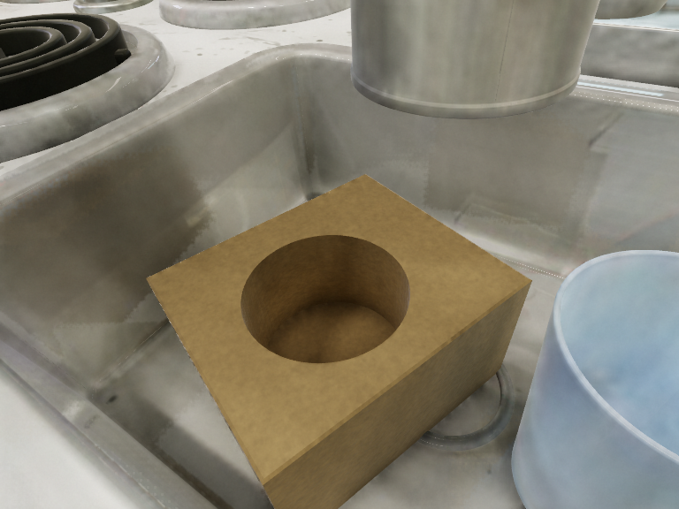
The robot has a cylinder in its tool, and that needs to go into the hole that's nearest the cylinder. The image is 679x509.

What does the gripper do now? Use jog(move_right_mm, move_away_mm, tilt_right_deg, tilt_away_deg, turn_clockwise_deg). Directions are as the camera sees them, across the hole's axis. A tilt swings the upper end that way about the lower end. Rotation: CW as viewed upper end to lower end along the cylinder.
jog(-30.5, -12.1, 0, -1, 0)
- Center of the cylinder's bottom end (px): (458, 72)
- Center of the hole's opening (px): (325, 289)
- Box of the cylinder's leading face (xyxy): [351, 38, 576, 119]
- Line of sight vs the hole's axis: 42.4 degrees
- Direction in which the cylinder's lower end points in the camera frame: [0.06, 0.73, 0.68]
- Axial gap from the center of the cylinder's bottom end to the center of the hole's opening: 52.5 mm
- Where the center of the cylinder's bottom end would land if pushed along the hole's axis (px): (434, 259)
